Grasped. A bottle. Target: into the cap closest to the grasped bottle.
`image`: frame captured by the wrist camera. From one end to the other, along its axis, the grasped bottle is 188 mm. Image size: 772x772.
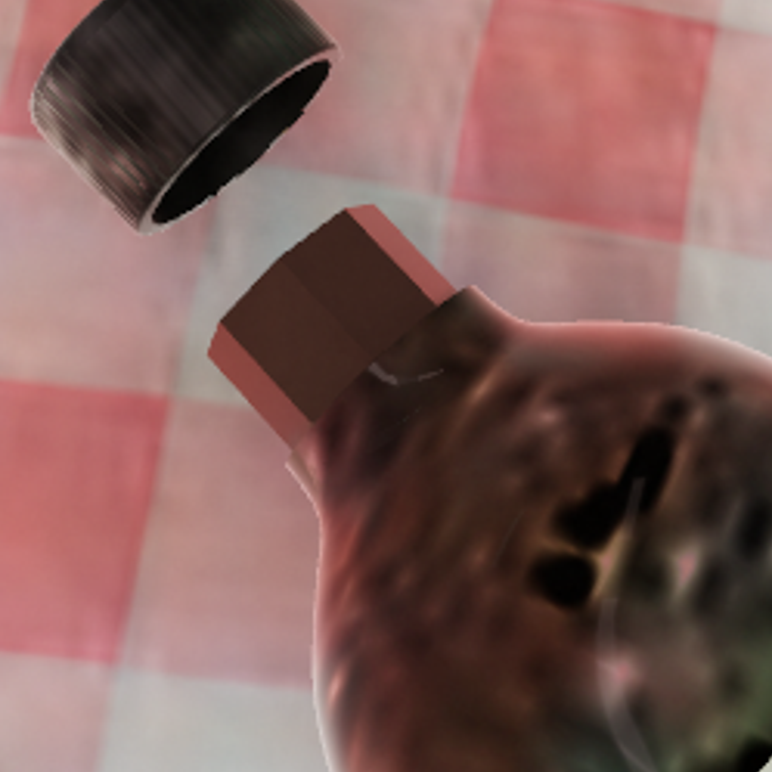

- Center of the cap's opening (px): [243, 142]
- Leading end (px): [291, 277]
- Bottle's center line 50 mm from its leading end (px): [626, 635]
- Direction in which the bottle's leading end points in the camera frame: [-0.70, -0.69, 0.18]
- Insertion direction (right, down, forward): [-0.70, -0.71, 0.07]
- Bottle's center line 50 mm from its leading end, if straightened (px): [622, 624]
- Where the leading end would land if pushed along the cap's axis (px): [205, 187]

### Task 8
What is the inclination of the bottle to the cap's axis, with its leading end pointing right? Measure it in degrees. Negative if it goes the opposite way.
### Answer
0

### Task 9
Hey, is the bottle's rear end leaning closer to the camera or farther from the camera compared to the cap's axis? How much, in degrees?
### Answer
Closer, 6°

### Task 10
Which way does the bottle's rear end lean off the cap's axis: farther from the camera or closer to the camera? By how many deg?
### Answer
Closer, 6°
